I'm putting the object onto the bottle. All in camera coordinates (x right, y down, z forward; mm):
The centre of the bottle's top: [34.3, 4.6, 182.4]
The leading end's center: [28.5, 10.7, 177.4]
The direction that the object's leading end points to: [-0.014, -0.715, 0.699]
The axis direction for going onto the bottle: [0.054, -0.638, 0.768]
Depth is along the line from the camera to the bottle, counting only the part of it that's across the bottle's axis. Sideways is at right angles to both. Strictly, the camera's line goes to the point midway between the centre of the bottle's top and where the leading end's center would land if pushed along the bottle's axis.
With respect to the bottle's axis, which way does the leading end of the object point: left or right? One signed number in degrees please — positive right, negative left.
-3

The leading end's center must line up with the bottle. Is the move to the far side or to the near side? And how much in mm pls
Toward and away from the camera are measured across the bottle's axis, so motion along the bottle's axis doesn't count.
0.4 mm to the near side

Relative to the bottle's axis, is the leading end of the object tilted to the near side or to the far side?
near side

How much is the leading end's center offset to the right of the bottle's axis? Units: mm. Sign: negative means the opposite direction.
-5.6
